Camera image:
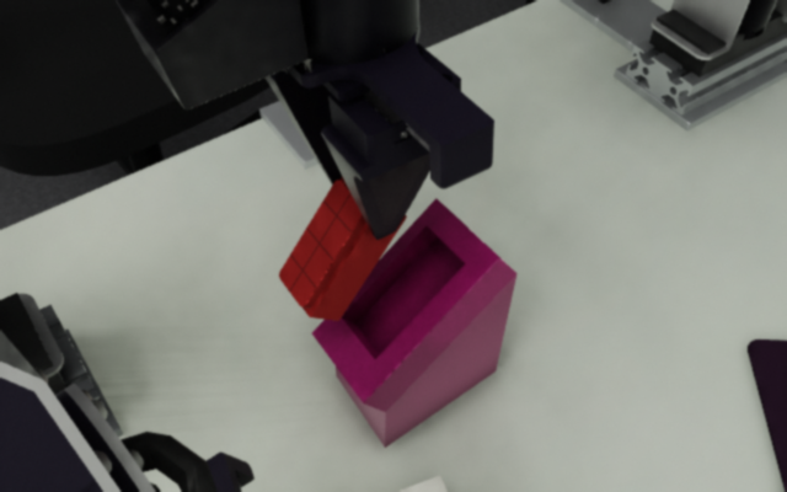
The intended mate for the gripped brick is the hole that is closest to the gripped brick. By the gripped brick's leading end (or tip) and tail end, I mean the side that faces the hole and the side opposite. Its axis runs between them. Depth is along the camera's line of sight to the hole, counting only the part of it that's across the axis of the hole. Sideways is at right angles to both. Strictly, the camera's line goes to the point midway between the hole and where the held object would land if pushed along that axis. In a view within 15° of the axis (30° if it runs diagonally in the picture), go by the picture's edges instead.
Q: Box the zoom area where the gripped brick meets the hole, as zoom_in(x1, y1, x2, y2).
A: zoom_in(170, 110, 500, 440)
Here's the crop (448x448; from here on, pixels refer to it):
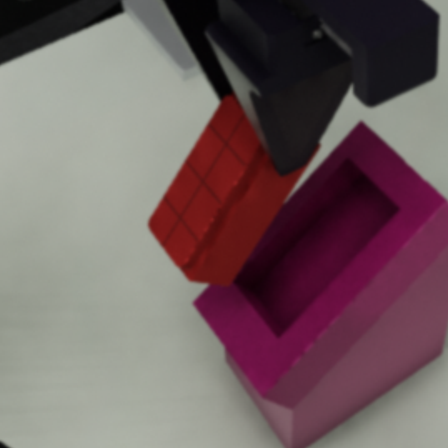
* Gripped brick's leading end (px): (251, 191)
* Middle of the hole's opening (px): (313, 246)
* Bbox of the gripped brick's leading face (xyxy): [187, 95, 322, 287]
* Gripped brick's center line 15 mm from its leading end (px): (221, 185)
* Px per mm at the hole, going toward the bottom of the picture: 2.7
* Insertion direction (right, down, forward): [0.50, 0.37, 0.78]
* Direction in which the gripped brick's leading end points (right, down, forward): [0.66, 0.15, 0.73]
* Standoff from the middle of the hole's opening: 31.0 mm
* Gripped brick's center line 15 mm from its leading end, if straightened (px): (228, 176)
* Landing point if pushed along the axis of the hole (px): (295, 220)
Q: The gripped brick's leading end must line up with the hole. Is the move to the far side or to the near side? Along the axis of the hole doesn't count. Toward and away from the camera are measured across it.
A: Near side
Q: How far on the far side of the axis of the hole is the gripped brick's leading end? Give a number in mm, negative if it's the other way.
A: 13.9
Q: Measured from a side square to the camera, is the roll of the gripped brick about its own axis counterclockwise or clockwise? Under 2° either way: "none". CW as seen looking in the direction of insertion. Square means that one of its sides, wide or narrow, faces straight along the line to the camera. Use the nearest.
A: Clockwise
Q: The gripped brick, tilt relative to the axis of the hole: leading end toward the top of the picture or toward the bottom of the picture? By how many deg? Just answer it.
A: 15° up
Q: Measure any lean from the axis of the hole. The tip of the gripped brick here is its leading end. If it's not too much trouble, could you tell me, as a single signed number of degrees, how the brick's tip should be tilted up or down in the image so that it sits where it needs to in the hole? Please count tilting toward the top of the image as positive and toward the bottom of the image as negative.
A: -15°
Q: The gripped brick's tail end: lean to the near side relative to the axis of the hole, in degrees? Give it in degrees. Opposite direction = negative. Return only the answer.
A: -3
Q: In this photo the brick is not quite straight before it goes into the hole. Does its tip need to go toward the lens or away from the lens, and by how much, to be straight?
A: Away from the lens, 3°
